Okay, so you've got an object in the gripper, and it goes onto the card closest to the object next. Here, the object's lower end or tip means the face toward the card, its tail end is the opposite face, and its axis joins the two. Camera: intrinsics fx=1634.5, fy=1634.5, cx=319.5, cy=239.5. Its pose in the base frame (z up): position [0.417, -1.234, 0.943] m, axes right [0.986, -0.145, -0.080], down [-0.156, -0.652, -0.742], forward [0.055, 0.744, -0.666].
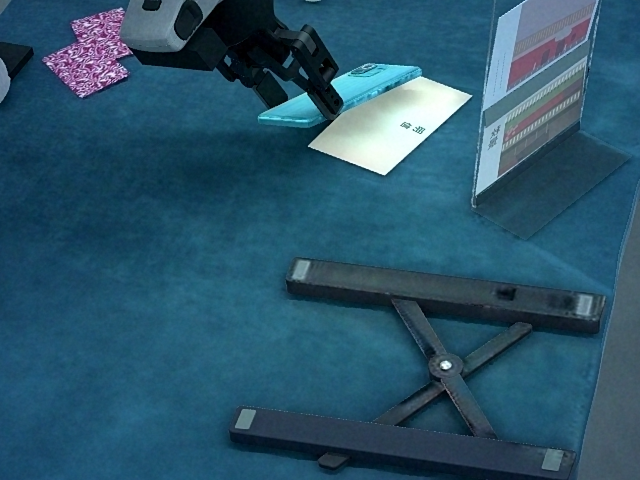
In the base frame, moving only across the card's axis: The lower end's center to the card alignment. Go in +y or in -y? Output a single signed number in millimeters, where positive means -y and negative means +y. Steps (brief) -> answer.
Move right ≈ 42.6 mm, along [0.99, -0.12, 0.00]
Move away from the camera ≈ -1.9 mm, along [0.12, 0.99, 0.00]
y: 42.6 × -0.12 + -1.9 × 0.99 = -7.0 mm
=> 7.0

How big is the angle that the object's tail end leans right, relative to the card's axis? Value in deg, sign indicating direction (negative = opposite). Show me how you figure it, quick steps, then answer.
Lower end at [341, 98]
10 mm back along its center line: [339, 88]
If it were straight, that would be at [341, 90]
The difference has a component of 1.0 px left
At about 1.08 px/mm, that's 1.0 / 1.08 = 0.9 mm
Its tail end leans asin(0.9 / 10) = 5° that way, so its lower end points right
=> -5

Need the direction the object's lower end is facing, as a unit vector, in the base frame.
[0.05, -0.36, -0.93]

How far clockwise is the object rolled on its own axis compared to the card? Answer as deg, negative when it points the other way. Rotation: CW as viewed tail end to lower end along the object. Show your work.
Across its lower end, its midline runs from [282, 126] to [397, 72]
Matched to the card, that would run from [287, 127] to [392, 71]
So it's rolled about 4° clockwise
=> 4

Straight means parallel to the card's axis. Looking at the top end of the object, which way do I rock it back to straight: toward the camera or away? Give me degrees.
Toward the camera, 21°

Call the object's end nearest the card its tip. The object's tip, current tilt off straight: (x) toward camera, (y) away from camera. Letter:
x

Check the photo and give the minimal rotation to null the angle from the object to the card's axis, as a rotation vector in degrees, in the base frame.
[21, 3, 0]

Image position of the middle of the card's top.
[389, 119]

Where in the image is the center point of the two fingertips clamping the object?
[307, 108]

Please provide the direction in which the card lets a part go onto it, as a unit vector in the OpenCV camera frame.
[0.08, 0.74, 0.67]

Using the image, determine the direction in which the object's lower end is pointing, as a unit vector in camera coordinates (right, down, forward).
[0.18, 0.92, 0.35]

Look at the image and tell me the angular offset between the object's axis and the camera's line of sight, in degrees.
74°

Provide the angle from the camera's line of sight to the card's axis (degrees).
52°

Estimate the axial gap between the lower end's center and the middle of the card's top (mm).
27.0 mm

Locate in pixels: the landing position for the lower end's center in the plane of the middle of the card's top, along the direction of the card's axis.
[343, 121]
